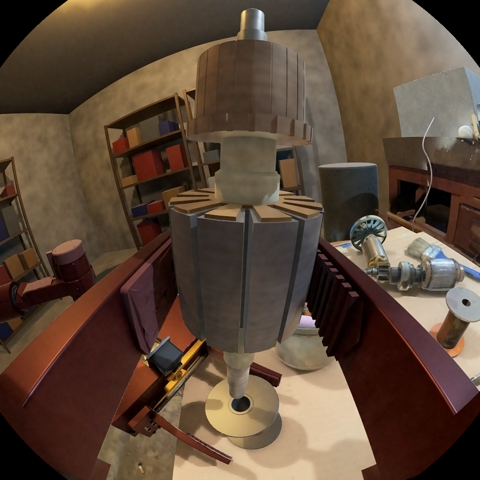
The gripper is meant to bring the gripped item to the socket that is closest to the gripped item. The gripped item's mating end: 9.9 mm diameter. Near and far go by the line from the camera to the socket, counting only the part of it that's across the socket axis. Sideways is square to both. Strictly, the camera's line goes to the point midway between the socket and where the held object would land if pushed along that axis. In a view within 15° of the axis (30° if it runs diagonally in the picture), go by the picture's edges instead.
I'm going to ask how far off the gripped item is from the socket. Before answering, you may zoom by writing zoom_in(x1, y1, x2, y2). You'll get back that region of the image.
zoom_in(170, 360, 270, 460)
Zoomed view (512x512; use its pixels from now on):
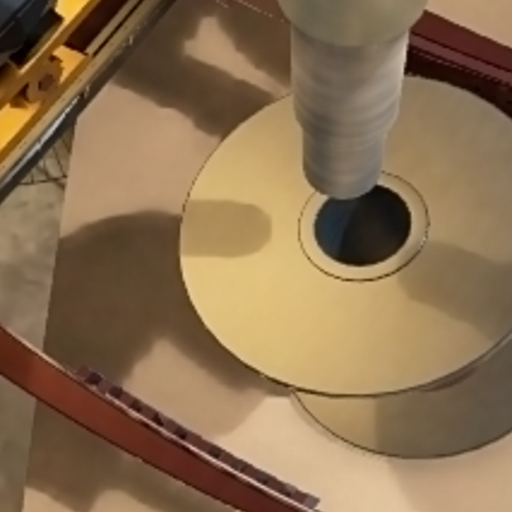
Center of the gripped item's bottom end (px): [342, 168]
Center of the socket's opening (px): [362, 224]
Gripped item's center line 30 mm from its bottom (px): [348, 58]
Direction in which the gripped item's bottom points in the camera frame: [-0.03, 0.92, 0.38]
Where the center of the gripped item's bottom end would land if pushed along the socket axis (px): [373, 226]

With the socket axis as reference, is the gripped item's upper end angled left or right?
Right

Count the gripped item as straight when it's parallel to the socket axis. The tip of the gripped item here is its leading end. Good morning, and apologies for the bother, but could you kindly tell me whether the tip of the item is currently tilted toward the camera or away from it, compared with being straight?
Away

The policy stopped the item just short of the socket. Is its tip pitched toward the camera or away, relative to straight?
Its tip is pitched away from the camera.

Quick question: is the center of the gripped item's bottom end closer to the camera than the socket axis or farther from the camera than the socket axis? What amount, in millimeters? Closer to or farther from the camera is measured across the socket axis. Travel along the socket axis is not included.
Closer, 1.0 mm
